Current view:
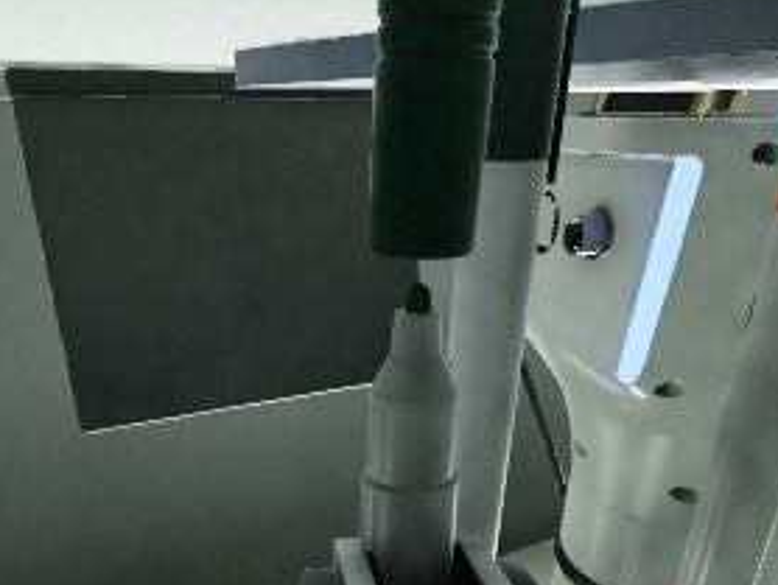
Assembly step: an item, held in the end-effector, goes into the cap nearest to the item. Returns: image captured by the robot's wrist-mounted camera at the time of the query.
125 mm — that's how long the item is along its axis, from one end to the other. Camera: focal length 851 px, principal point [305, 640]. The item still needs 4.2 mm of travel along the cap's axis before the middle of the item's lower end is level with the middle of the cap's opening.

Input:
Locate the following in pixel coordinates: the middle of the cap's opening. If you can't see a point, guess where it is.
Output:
[420, 250]

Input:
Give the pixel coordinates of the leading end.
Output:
[419, 283]

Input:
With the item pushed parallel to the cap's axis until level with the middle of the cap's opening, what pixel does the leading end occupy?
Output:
[420, 253]

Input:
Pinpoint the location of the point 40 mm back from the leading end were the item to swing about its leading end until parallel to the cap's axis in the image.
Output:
[405, 527]

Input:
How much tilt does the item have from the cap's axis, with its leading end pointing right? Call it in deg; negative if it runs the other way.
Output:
-1

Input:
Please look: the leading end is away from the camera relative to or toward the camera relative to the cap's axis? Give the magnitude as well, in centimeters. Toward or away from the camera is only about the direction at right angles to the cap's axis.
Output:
Unclear from this view: somewhere between 0.70 cm toward and 0.50 cm away. I'd look again from closer, or from another side.

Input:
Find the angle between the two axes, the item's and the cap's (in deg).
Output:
1 deg
